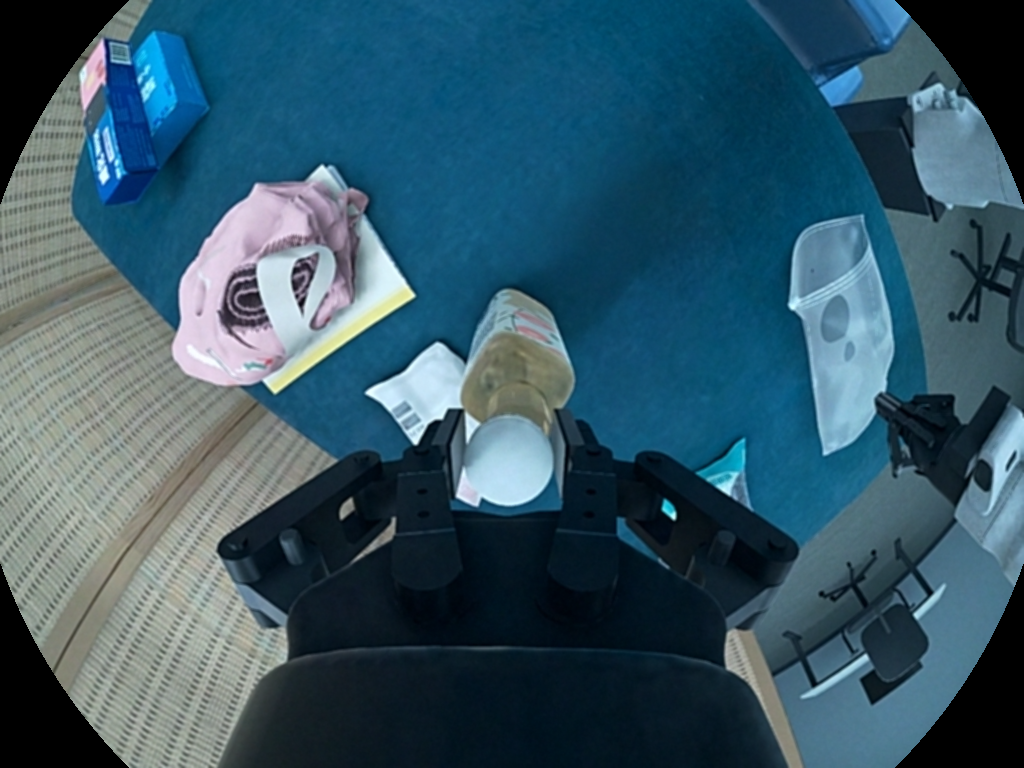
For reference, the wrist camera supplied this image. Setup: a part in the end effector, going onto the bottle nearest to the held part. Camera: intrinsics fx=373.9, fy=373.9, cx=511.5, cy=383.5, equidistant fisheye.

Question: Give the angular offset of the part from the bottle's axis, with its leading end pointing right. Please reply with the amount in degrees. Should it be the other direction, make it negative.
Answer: 0
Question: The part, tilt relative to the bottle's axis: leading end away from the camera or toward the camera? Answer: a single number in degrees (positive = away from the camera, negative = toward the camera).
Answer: +29
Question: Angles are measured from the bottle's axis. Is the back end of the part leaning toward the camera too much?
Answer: Yes
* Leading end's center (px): (508, 455)
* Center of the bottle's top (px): (518, 431)
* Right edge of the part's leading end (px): (551, 454)
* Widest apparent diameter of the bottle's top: 65 px
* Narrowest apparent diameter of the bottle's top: 55 px
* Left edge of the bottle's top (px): (485, 431)
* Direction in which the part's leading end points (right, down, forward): [0.00, 0.05, 1.00]
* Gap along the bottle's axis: 19 mm
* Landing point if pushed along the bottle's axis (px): (508, 432)
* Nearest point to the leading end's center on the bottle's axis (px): (519, 454)
